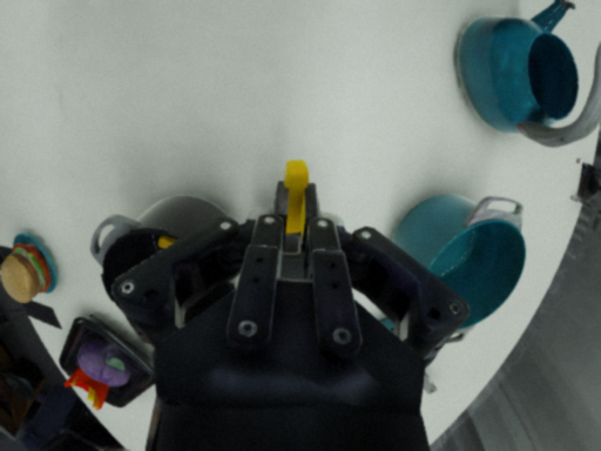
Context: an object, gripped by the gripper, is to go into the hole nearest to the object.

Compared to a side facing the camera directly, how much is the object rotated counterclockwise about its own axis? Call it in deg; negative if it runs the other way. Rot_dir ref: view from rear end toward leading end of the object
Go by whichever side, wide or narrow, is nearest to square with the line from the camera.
+10
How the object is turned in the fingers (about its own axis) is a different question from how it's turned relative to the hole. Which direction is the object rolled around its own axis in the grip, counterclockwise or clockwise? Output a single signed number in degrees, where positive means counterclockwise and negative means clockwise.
+8
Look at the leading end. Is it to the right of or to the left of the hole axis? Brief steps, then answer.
Leading end at (291, 228), hole at (287, 244)
Gap along the axis ≈ 16.9 mm
Pushed straight in, it lands at (290, 243)
Its miss has a component of 2.5 px right
Scale that way ≈ 1.41 px/mm
Offset = 2.5 / 1.41 = 1.8 mm
Answer: right
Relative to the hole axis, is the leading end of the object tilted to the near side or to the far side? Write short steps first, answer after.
Leading end at (291, 228)
50 mm back along its center line: (296, 170)
If it were straight, that would be at (295, 167)
The difference has a component of 2.4 px to the near side
At about 1.13 px/mm, that's 2.4 / 1.13 = 2.1 mm
Its rear end leans asin(2.1 / 50) = 2° that way, so its leading end points to the far side
Answer: far side
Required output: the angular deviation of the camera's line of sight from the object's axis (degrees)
38
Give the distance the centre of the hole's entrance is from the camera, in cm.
19.8 cm
